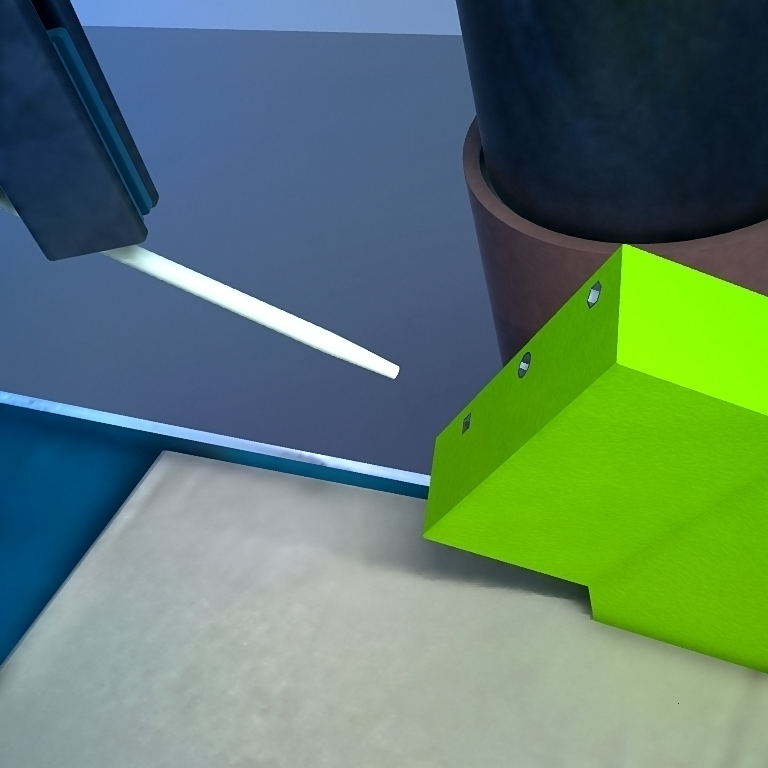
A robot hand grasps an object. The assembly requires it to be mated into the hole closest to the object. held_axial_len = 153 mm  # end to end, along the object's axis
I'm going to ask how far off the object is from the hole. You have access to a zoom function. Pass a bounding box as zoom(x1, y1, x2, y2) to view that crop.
zoom(270, 200, 610, 540)
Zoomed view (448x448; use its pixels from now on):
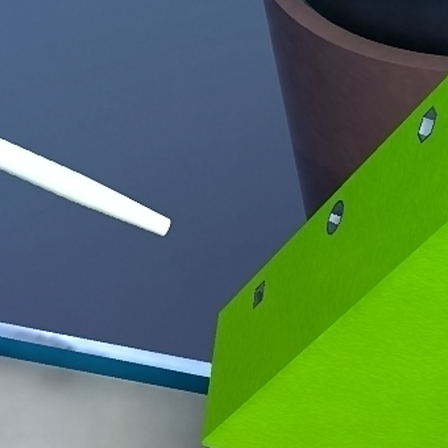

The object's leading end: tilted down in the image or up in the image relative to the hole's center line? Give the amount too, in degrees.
Down, 6°

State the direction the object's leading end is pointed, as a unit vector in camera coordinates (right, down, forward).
[0.87, 0.38, 0.30]

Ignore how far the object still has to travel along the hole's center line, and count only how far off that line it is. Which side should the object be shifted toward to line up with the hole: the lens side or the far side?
the lens side

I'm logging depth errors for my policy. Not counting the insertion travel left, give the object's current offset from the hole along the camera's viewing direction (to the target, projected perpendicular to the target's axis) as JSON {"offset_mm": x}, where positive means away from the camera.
{"offset_mm": 2.9}

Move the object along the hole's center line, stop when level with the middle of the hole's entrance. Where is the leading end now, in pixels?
(310, 275)

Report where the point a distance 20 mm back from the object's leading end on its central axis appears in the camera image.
(66, 183)

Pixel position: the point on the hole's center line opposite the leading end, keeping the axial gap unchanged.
(192, 169)

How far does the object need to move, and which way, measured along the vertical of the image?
11.1 mm toward the top

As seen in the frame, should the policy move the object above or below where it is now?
Above

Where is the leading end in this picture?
(167, 228)

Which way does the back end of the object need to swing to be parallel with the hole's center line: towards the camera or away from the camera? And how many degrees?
Away, 4°

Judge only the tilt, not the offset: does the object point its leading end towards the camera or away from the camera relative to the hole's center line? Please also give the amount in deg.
Away, 4°

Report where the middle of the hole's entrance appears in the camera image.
(335, 217)

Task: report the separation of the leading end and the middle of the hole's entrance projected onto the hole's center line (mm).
27.7 mm

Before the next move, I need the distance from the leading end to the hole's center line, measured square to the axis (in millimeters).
11.5 mm
